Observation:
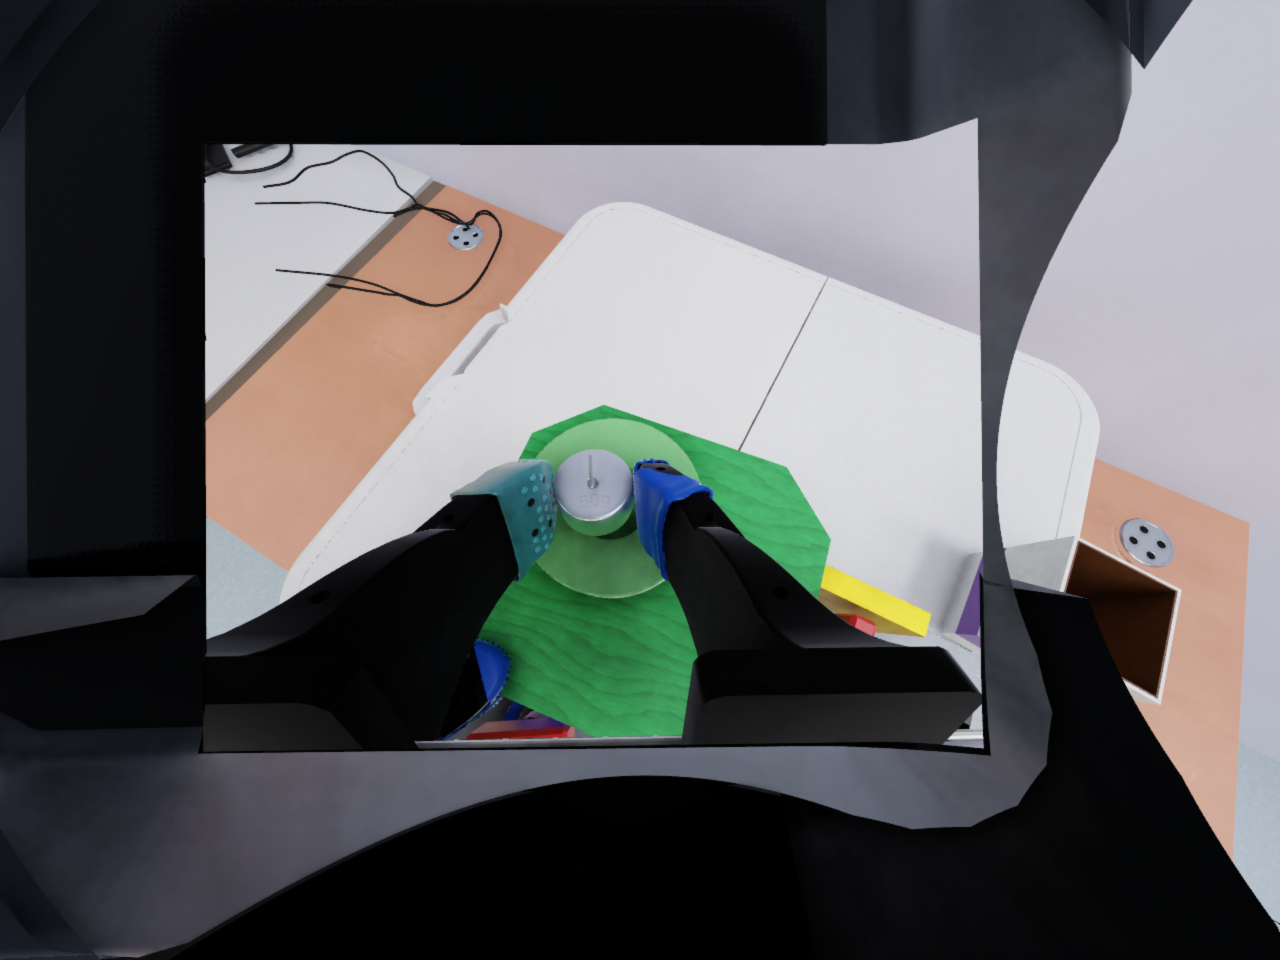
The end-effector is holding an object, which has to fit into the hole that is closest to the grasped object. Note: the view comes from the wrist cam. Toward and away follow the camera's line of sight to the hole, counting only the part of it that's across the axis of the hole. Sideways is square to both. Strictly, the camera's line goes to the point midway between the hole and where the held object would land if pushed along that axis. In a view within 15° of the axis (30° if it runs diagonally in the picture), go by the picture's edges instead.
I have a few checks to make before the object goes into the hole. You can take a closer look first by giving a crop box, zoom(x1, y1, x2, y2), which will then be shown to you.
zoom(520, 420, 710, 610)
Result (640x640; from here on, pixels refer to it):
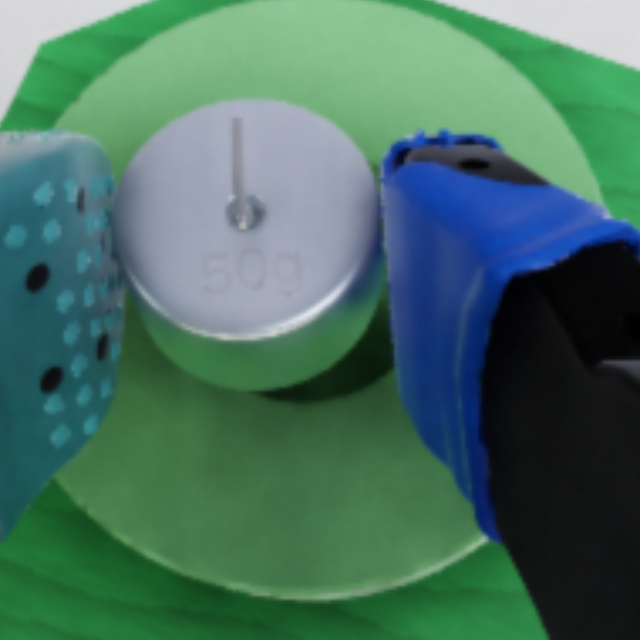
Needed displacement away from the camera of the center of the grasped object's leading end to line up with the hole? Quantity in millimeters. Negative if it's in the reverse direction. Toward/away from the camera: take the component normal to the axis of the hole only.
2.0
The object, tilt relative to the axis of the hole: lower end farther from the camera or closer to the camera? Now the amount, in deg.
Closer, 7°
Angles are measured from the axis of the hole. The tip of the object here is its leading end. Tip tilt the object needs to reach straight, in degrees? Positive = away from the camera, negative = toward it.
+7°
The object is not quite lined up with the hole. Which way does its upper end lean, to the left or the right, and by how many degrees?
To the right, 3°
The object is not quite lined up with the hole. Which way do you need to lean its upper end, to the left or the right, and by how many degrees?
To the left, 3°
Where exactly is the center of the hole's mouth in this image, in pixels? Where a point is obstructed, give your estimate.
(305, 270)
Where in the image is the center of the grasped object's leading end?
(260, 276)
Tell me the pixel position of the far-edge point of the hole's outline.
(263, 153)
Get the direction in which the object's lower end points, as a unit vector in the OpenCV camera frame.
[-0.01, 0.45, 0.89]
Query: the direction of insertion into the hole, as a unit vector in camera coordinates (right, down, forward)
[0.01, 0.32, 0.95]
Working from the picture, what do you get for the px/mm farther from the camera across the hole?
8.8
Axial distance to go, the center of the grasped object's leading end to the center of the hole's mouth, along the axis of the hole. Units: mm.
10.3 mm
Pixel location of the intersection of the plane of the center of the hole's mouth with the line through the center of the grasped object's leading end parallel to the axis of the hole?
(271, 301)
